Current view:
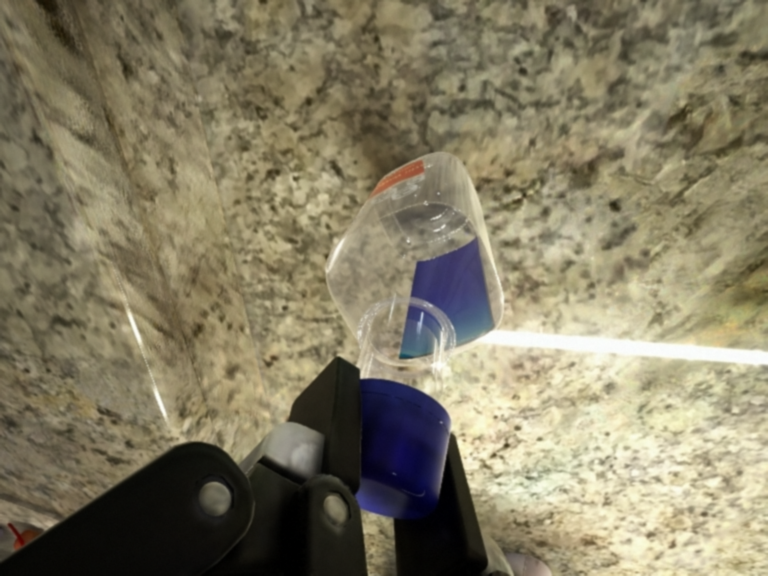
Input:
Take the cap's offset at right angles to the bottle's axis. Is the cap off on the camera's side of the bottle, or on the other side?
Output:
the other side
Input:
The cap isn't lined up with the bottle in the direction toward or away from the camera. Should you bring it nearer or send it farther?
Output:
Nearer
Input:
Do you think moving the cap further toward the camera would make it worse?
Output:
No
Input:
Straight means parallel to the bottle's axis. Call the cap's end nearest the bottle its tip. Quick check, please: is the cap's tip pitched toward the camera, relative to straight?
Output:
Yes
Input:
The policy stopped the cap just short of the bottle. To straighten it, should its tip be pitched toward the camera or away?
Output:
Its tip should be pitched away from the camera.
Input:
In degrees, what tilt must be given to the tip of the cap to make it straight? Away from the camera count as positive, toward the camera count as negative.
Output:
+17°
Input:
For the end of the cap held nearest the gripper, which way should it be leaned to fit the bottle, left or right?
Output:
right
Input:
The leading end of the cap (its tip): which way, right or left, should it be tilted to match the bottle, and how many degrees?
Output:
Left, 5°
